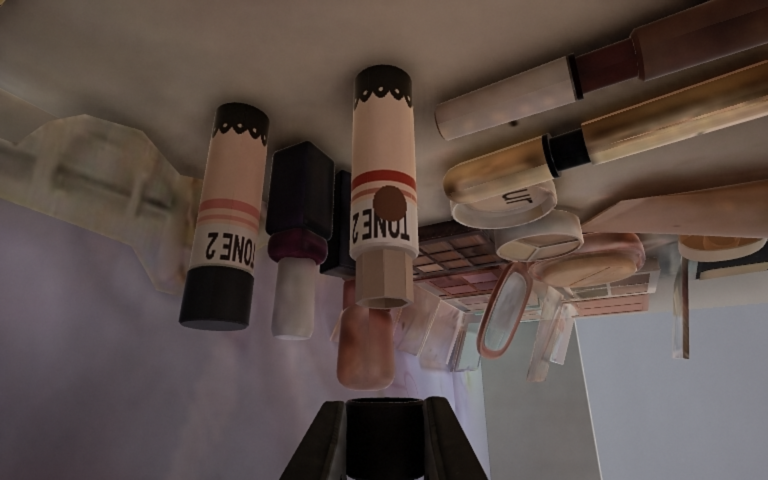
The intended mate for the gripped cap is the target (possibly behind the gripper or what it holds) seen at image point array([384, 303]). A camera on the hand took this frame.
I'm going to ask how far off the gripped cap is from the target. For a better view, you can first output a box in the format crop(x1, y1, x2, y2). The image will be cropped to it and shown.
crop(230, 160, 550, 480)
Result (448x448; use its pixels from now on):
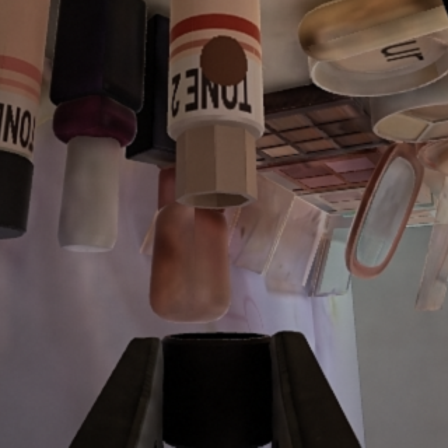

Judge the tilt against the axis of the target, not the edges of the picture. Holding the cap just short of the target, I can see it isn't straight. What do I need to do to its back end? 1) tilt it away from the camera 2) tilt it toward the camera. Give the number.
2

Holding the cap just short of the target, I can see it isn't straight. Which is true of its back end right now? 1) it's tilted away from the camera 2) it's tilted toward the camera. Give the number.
1

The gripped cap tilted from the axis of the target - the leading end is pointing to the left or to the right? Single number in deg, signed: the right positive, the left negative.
0

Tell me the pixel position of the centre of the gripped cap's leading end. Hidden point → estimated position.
x=217, y=335

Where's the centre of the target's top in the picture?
x=216, y=200

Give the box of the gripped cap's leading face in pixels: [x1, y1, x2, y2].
[160, 331, 273, 340]

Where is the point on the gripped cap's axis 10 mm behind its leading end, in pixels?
x=217, y=398

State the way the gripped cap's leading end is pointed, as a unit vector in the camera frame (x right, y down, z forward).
[-0.01, -0.96, 0.29]

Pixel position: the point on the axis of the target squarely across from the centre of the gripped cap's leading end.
x=217, y=335

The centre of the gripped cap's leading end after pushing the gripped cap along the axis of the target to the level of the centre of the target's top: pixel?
x=216, y=202
